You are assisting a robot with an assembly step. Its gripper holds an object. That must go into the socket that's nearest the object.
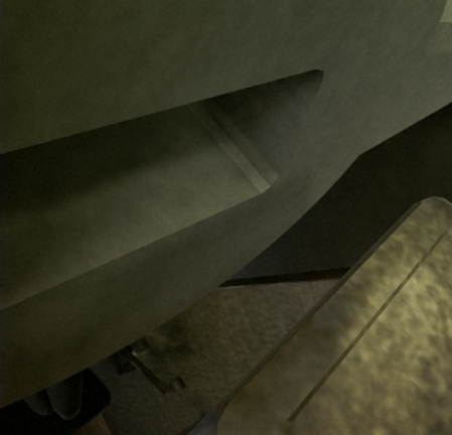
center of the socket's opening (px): (161,184)
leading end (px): (299,316)
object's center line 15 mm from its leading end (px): (373,391)
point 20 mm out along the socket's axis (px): (242,284)
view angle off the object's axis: 88.8 degrees
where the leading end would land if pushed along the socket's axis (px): (180,171)
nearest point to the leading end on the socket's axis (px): (280,332)

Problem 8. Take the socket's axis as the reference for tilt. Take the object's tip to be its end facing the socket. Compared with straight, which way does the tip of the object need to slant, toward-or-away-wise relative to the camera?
Away from the camera

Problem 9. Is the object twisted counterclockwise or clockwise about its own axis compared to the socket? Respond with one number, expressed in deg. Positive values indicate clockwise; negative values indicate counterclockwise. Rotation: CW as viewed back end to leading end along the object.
1.8

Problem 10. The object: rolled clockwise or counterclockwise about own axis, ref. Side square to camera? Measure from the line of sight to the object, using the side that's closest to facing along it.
clockwise

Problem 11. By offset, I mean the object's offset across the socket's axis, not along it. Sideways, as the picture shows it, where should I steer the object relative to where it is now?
Further left

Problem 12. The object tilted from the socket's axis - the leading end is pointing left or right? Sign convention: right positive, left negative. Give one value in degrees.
-5.0
